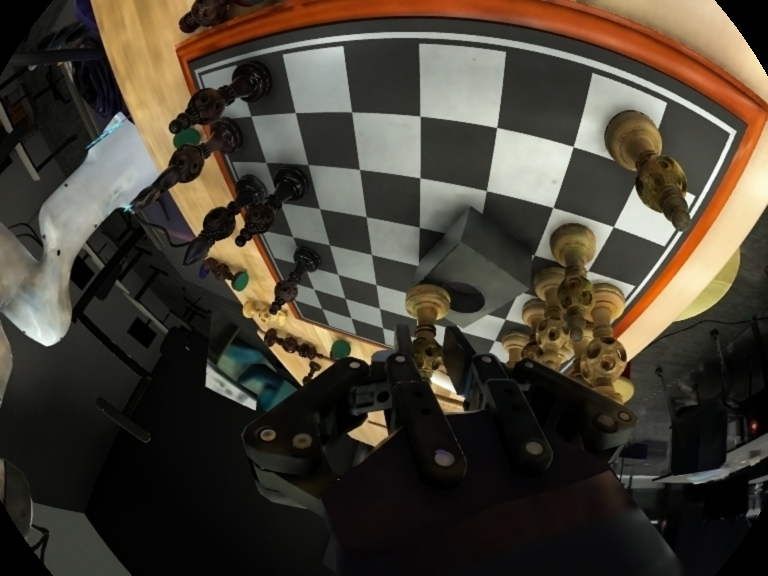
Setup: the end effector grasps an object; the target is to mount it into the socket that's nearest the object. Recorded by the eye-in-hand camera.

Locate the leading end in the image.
x=428, y=297
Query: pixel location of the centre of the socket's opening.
x=460, y=298
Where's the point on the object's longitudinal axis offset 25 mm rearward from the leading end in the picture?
x=426, y=331
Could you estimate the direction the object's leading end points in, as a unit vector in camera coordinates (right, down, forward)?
[0.14, -0.77, 0.63]
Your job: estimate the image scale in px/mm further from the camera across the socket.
0.9
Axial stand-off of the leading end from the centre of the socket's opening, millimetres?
6.3 mm
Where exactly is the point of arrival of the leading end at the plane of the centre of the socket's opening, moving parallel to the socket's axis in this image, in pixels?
x=431, y=290
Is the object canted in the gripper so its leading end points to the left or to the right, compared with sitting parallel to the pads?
right
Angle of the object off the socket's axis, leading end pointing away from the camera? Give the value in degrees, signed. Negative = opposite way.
+4
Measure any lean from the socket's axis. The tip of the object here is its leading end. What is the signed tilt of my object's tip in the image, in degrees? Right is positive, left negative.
-13°
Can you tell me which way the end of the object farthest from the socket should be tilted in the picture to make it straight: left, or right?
Left
